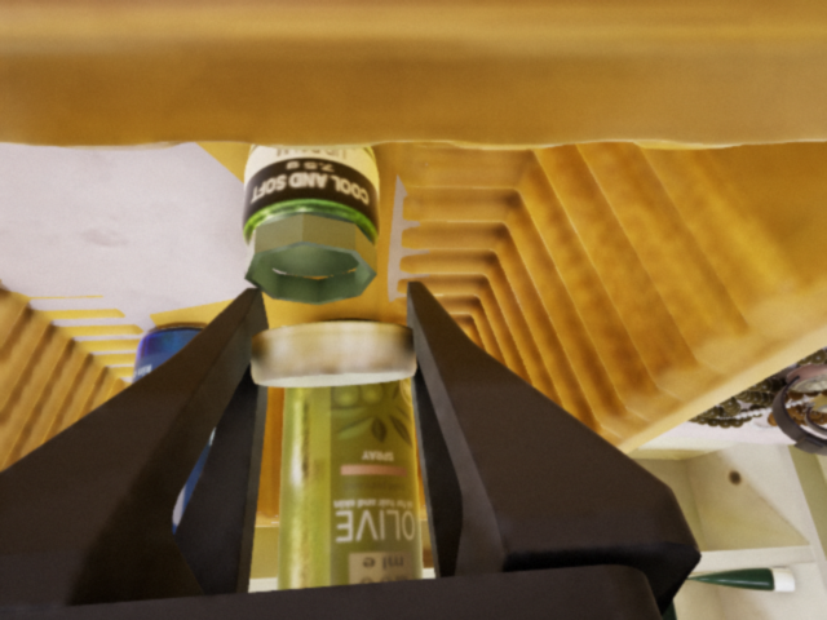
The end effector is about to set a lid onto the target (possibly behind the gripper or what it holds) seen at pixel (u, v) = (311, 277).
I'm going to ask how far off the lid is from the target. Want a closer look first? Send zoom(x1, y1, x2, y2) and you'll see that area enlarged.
zoom(160, 140, 490, 470)
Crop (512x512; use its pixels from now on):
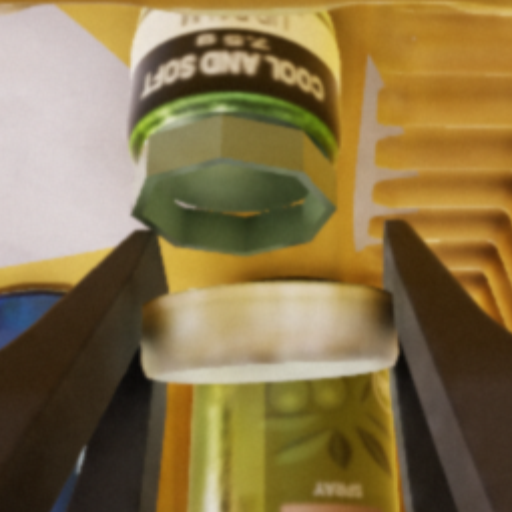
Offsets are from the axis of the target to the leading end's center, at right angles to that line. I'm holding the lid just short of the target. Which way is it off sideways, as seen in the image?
Right.
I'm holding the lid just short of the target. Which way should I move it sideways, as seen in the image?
Left.
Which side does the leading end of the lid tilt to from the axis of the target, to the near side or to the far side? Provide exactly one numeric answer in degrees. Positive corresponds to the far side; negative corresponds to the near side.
-14
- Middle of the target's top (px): (234, 213)
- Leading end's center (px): (270, 302)
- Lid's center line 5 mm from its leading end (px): (271, 341)
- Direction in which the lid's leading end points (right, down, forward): [-0.06, -0.98, 0.19]
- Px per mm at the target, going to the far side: 3.5
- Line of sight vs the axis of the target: 62 degrees
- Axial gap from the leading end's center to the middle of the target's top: 12.9 mm
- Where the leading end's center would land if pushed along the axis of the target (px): (270, 215)
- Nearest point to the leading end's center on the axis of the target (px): (232, 301)
